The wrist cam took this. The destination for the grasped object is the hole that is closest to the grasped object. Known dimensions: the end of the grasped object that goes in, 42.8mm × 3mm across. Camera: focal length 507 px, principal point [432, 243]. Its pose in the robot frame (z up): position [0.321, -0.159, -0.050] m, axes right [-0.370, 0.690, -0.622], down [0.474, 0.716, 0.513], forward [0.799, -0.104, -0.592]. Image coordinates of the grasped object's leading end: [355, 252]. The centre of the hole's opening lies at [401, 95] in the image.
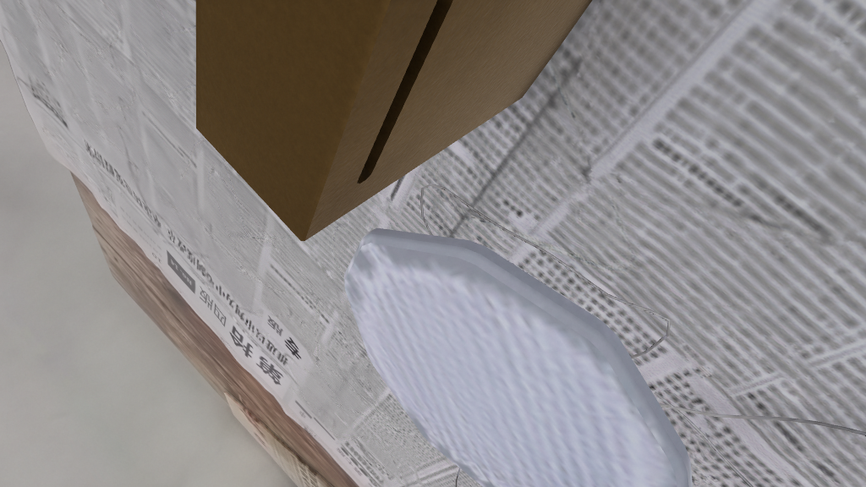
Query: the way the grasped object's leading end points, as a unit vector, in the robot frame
[-0.01, -1.00, 0.00]
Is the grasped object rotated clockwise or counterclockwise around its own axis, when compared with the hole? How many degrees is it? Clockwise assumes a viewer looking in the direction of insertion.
counterclockwise, 1.4 deg
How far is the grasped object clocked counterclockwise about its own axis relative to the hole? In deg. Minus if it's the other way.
+1.4
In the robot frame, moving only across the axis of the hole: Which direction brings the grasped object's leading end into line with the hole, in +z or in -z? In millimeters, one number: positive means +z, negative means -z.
-16.5
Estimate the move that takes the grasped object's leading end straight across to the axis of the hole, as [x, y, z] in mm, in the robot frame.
[-11.9, 0.0, -16.5]
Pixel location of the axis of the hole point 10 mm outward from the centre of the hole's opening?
[450, 143]
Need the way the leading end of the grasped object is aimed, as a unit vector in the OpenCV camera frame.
[-0.68, -0.72, 0.09]
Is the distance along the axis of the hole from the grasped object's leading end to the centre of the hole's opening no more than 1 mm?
no
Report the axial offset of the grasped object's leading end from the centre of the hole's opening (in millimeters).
11.8 mm
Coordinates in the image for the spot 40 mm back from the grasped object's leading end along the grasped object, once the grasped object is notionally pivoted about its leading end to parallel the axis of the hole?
[558, 468]
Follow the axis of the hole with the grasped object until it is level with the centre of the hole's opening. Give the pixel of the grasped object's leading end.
[299, 193]
